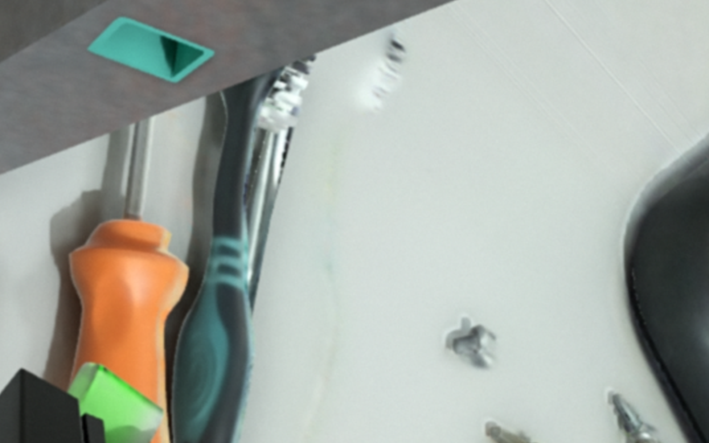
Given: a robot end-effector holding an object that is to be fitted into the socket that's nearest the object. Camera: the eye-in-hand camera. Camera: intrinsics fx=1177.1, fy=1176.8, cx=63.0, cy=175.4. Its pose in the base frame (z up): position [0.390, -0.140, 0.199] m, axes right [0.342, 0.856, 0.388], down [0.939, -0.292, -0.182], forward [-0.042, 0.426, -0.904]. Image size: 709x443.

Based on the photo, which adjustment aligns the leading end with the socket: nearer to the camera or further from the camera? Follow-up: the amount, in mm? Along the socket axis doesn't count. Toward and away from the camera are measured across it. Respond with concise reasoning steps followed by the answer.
Leading end at (125, 381), socket at (150, 51)
Gap along the axis ≈ 36.1 mm
Pushed straight in, it lands at (175, 57)
Its miss has a component of 2.1 px further from the camera
Scale that way ≈ 3.37 px/mm
Offset = 2.1 / 3.37 = 0.6 mm
Answer: Nearer, 0.6 mm
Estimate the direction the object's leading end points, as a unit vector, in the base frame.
[-0.64, 0.76, 0.11]
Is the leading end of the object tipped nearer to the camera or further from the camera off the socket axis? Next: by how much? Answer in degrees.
Further, 2°
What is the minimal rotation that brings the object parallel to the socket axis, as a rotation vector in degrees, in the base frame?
[-3, -5, 18]
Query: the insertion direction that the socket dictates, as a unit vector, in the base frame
[-0.85, 0.53, 0.00]
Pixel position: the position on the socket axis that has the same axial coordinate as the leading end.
(98, 376)
